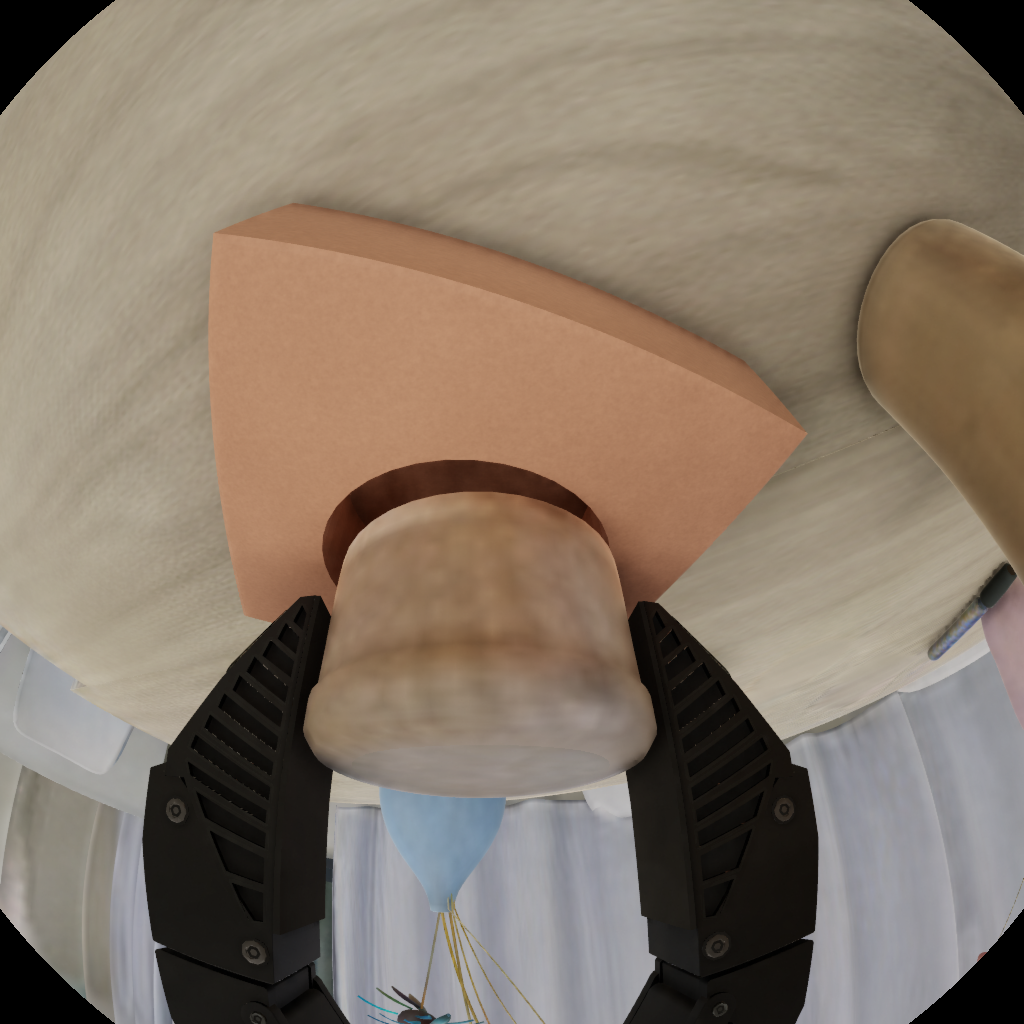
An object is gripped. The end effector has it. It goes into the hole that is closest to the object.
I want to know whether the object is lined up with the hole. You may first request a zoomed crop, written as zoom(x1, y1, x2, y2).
zoom(200, 250, 800, 850)
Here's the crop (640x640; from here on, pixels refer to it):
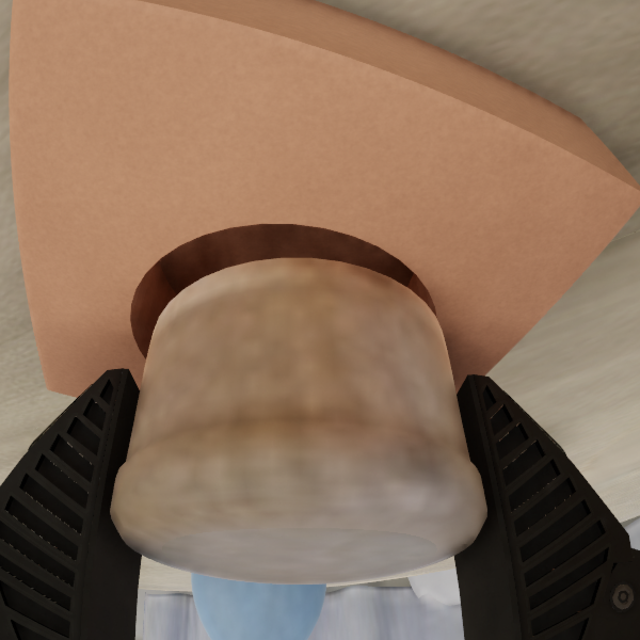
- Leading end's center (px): (298, 363)
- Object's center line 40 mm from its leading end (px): (299, 543)
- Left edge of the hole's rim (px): (134, 338)
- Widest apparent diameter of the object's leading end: 289 px
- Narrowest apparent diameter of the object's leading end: 176 px
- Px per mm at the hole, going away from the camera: 2.8
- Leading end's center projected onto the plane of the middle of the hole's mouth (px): (298, 356)
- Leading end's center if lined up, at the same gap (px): (282, 353)
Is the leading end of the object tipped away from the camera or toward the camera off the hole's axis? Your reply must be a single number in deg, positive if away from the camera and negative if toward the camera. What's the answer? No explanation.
1
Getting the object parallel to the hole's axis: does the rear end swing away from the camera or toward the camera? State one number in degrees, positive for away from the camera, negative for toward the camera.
1
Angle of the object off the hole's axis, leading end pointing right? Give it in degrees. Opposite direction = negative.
0
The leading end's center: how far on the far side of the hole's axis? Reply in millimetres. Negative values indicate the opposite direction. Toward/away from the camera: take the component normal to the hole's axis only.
4
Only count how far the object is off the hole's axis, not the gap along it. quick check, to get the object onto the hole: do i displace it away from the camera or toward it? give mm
toward the camera, 4 mm
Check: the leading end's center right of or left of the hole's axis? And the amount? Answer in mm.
Right, 3 mm
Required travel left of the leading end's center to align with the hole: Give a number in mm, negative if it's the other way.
3
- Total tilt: 1 deg
